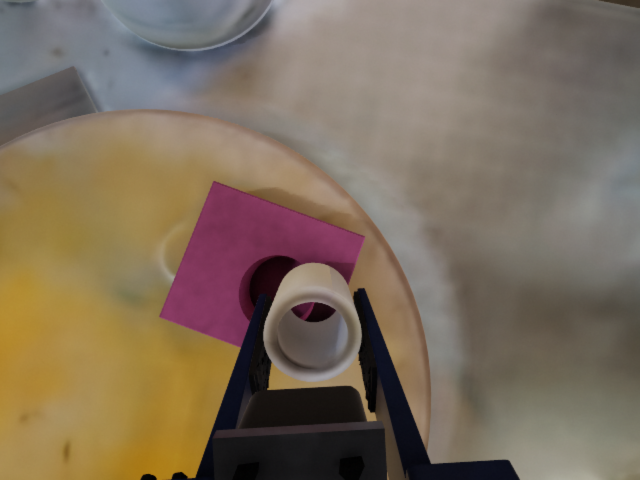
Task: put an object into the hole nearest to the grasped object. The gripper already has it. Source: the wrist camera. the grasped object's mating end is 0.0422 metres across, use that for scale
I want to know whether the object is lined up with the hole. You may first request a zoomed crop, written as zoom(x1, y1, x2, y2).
zoom(190, 200, 420, 430)
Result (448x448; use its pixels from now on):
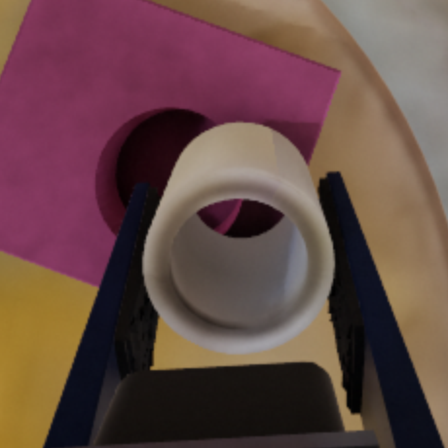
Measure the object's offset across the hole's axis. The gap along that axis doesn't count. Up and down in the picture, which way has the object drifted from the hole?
Down
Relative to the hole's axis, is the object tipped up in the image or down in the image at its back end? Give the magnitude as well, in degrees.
down, 13°
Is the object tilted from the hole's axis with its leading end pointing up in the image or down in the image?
up
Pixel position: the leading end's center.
[241, 190]
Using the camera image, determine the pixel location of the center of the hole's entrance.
[169, 182]
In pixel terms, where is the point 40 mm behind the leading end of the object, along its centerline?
[239, 250]
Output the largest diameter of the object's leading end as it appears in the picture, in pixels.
141 px
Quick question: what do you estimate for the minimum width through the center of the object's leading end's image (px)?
133 px
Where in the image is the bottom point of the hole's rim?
[169, 258]
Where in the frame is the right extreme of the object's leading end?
[311, 190]
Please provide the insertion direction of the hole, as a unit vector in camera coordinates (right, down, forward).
[-0.01, 0.07, 1.00]
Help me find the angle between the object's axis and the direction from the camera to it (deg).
20°
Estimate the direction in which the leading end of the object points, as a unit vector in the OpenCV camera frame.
[-0.01, -0.16, 0.99]
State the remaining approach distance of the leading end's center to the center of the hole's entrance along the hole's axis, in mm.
Can't tell exactly when looking along the axis: roughly 0 to 17 mm. A side view would help.
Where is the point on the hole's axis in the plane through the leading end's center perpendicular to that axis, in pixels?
[167, 184]
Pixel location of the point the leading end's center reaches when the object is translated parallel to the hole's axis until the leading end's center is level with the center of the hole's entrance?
[241, 188]
